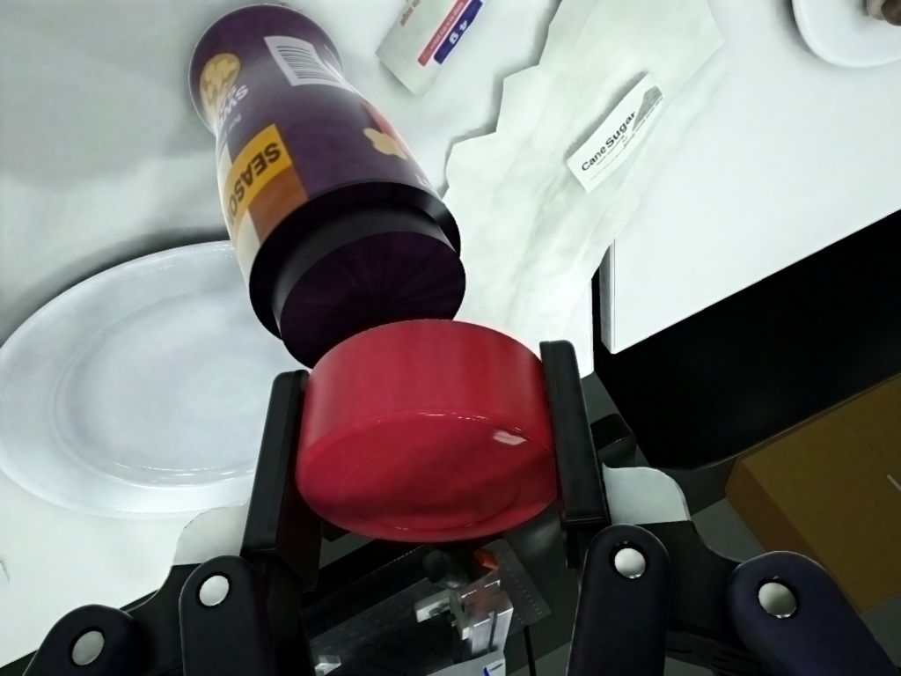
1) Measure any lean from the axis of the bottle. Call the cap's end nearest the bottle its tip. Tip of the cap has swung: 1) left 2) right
2
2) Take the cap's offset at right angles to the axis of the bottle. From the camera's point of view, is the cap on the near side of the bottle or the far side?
The far side.
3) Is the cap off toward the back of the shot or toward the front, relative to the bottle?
Toward the back
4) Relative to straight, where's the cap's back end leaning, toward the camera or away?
It's leaning toward the camera.
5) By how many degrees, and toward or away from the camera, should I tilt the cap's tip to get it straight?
6 degrees, toward the camera.
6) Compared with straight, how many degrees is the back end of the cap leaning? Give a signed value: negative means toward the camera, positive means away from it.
-6°
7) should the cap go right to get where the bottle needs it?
no
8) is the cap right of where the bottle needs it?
yes
